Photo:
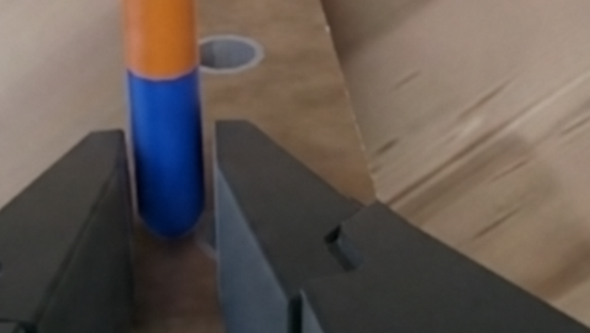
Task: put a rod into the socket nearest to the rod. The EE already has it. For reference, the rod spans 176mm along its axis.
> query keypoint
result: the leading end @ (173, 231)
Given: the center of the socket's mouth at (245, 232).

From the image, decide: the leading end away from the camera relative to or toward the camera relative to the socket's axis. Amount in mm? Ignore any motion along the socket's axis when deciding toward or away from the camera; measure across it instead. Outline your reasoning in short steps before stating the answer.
Leading end at (173, 231), socket at (245, 232)
Gap along the axis ≈ 0.8 mm
Pushed straight in, it lands at (173, 236)
Its miss has a component of 0.6 px toward the camera
Scale that way ≈ 5.06 px/mm
Offset = 0.6 / 5.06 = 0.1 mm
Answer: 0.1 mm toward
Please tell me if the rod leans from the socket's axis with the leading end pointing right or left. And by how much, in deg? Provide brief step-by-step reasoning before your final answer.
Leading end at (173, 231)
20 mm back along its center line: (164, 89)
If it were straight, that would be at (164, 82)
The difference has a component of 0.1 px right
At about 8.93 px/mm, that's 0.1 / 8.93 = 0.0 mm
Its back end leans asin(0.0 / 20) = 0° that way
Answer: 0°
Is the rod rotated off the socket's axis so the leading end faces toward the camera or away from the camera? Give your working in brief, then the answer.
If it were straight, the rod would be seen about 54° from end-on
It's seen about 50° from end-on
Its back end leans 54 - 50 = 4° toward the camera, so its leading end points away from the camera
Answer: Away
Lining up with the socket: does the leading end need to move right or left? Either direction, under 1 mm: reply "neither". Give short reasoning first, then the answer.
Leading end at (173, 231), socket at (245, 232)
Gap along the axis ≈ 0.8 mm
Pushed straight in, it lands at (173, 236)
Its miss has a component of 72.6 px left
Scale that way ≈ 8.41 px/mm
Offset = 72.6 / 8.41 = 8.6 mm
Answer: Right
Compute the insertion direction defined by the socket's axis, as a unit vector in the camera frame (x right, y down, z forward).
[0.02, 0.93, 0.37]
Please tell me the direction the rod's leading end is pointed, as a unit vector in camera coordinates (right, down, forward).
[0.02, 0.90, 0.44]
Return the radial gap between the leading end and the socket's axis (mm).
8.6
